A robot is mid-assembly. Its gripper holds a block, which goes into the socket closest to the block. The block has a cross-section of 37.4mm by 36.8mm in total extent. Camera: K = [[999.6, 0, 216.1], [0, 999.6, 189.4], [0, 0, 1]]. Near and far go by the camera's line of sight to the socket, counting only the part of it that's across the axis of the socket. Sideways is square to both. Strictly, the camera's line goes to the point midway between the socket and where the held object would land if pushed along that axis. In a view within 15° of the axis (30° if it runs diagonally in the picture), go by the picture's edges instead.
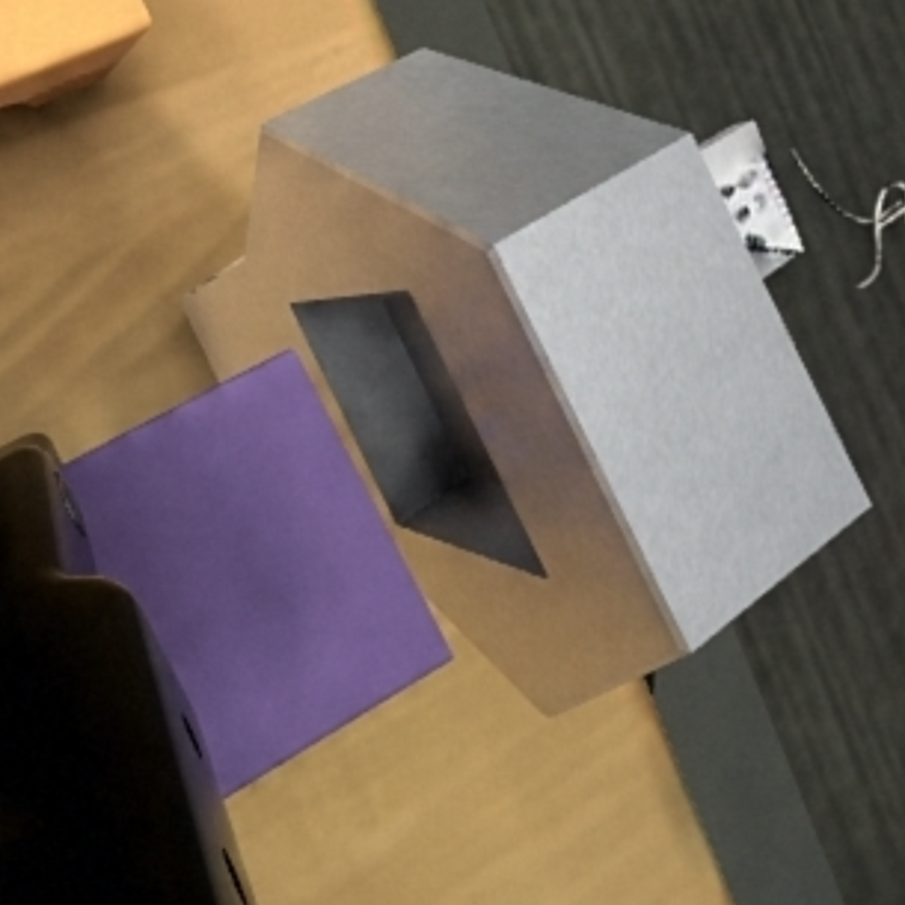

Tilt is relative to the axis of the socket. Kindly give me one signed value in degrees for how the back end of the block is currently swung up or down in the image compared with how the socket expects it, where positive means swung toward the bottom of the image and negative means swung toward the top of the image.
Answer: -3°
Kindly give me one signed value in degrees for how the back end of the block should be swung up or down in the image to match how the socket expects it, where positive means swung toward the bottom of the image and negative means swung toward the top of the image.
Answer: +3°
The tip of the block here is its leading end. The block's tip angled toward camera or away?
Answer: toward
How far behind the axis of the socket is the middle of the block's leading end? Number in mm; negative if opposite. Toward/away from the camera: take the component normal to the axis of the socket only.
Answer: -3
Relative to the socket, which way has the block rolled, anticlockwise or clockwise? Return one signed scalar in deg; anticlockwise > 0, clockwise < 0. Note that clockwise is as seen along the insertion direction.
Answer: 11
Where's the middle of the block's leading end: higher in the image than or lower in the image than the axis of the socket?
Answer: lower
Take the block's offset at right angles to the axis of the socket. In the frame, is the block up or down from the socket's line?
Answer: It's down from the line in the frame.
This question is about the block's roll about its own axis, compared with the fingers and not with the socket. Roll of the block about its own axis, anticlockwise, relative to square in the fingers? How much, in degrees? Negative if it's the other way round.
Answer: 14
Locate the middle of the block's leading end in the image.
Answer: (335, 492)
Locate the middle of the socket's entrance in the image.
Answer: (401, 423)
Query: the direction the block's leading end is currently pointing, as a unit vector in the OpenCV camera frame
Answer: [0.89, -0.42, 0.21]
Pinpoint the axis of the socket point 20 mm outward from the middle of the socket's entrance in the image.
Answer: (279, 499)
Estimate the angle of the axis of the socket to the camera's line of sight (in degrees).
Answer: 68
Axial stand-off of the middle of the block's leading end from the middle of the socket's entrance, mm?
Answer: 14 mm
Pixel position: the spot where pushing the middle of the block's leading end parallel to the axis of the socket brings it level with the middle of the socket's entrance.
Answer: (421, 438)
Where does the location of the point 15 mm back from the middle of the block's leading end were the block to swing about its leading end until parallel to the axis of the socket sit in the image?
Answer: (235, 555)
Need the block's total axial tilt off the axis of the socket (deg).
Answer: 8
